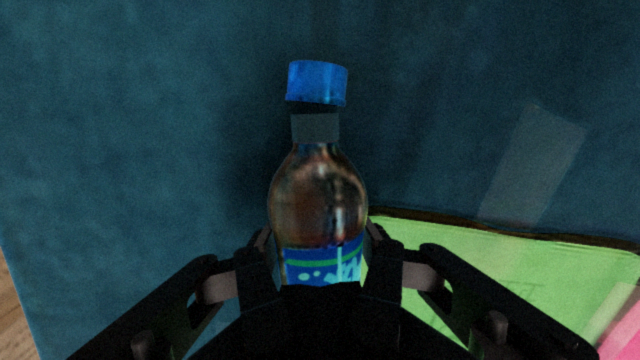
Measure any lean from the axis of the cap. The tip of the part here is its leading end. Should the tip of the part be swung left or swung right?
It should be swung right.

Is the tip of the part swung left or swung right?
It's swung left.

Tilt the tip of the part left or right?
Right
